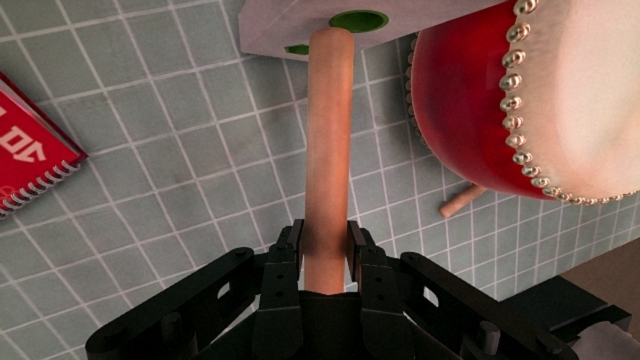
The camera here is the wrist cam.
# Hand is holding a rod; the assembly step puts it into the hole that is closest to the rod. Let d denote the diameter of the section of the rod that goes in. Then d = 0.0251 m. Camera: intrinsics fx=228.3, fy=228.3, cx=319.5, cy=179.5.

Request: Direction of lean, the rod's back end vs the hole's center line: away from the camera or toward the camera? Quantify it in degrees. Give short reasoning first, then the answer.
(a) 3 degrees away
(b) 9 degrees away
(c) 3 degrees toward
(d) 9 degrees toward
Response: If it were straight, the rod would be seen about 73° from end-on
It's seen about 70° from end-on
Its back end leans 73 - 70 = 3° toward the camera, so its leading end points away from the camera
So: c
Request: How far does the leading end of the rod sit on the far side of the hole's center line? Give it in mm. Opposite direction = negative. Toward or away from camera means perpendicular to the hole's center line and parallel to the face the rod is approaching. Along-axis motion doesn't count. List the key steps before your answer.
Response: Leading end at [331, 34], hole at [358, 22]
Gap along the axis ≈ 6.2 mm
Pushed straight in, it lands at [331, 21]
Its miss has a component of 1.8 px toward the camera
Scale that way ≈ 0.71 px/mm
Offset = 1.8 / 0.71 = 2.5 mm
So: -2.5
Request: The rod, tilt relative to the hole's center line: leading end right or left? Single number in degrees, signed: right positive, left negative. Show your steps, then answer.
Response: Leading end at [331, 34]
50 mm back along its center line: [328, 127]
If it were straight, that would be at [329, 127]
The difference has a component of 0.7 px left
At about 1.65 px/mm, that's 0.7 / 1.65 = 0.4 mm
Its back end leans asin(0.4 / 50) = 0° that way
So: 0
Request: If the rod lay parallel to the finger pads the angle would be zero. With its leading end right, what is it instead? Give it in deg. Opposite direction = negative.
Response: 0
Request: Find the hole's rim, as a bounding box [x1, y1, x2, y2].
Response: [333, 12, 383, 31]
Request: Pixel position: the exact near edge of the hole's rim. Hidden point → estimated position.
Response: [360, 12]
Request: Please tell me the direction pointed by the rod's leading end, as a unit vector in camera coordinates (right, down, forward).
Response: [0.02, -0.98, -0.21]
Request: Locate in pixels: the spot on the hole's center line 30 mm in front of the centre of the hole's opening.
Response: [355, 81]
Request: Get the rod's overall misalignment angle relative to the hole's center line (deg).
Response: 4 degrees
